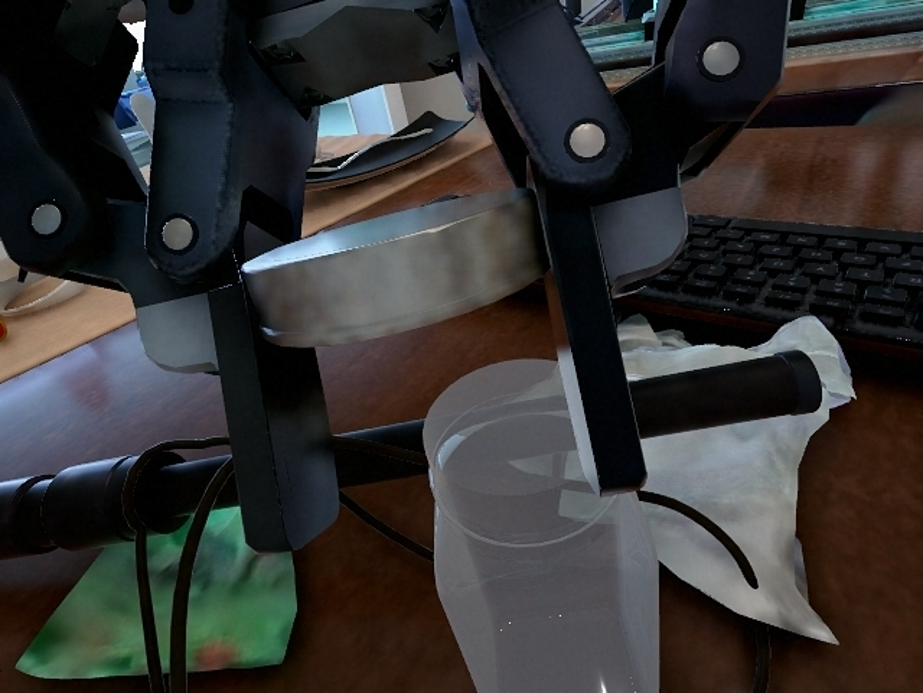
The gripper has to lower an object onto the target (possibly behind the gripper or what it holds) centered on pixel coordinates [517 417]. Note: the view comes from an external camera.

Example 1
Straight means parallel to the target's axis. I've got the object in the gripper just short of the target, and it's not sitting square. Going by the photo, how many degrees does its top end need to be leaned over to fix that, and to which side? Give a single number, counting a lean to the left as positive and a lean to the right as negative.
-2°

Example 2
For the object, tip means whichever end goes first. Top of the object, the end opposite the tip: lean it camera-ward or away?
Camera-ward

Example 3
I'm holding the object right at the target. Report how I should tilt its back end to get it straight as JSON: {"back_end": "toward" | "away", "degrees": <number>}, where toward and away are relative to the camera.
{"back_end": "toward", "degrees": 15}

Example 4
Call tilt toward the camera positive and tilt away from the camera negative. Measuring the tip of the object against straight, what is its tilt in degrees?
+15°

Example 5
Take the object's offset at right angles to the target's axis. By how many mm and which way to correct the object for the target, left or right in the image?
13.2 mm right
